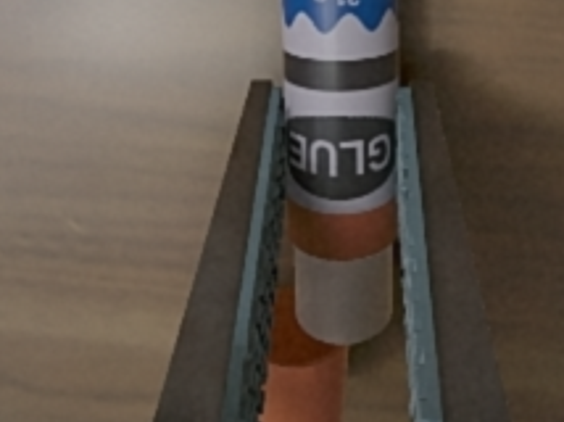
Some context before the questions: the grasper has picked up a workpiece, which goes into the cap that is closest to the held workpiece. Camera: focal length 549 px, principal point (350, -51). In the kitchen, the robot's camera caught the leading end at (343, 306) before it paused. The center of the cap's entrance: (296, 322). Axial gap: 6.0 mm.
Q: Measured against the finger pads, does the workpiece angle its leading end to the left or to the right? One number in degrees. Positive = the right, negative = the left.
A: 0
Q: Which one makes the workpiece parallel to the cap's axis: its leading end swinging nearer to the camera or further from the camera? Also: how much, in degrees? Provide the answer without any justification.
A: 1° nearer
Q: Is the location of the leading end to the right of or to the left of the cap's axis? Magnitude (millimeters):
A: 11.1 mm right
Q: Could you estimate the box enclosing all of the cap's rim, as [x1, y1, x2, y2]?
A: [246, 289, 343, 362]
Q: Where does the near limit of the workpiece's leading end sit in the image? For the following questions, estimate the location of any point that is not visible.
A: (343, 345)
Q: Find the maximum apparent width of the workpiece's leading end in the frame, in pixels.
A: 96
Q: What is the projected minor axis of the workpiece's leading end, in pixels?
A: 70
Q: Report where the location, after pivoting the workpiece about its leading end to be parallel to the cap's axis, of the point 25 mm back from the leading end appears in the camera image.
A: (351, 205)
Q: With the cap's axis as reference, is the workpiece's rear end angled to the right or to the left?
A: Left
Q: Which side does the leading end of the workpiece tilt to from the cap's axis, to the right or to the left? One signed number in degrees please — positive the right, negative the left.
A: 5
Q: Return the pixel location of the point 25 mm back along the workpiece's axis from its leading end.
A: (342, 205)
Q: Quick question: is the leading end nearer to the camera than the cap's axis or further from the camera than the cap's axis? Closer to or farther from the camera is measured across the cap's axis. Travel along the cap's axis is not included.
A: Nearer
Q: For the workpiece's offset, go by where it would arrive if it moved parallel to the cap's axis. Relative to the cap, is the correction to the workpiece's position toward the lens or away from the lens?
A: Away from the lens
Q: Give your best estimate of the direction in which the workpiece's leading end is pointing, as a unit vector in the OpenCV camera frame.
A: [0.01, 1.00, 0.08]
